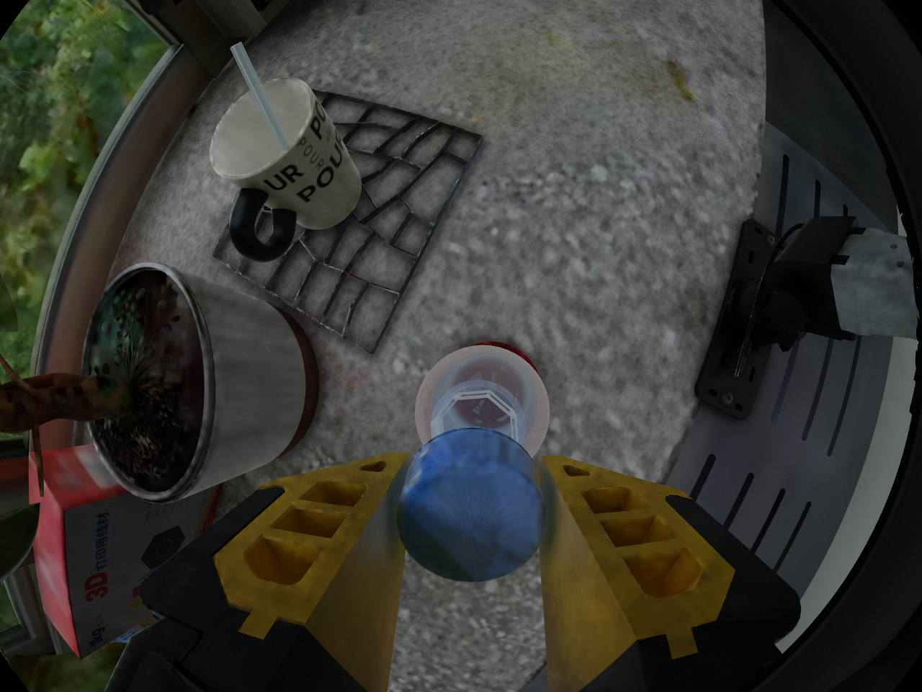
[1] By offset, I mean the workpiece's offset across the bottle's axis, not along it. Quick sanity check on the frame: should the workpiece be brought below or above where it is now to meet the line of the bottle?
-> Above

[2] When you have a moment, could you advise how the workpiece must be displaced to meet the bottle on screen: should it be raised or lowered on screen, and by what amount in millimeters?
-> Raised, 9.5 mm

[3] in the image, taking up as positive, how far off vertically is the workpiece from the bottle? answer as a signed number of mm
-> -9.5 mm

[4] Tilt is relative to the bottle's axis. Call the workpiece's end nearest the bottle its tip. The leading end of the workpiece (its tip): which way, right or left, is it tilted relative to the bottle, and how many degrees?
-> Left, 3°

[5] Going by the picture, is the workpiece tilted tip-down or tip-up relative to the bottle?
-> tip-up

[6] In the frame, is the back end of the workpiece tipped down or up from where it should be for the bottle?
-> down

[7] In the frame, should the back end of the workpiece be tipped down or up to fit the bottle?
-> up
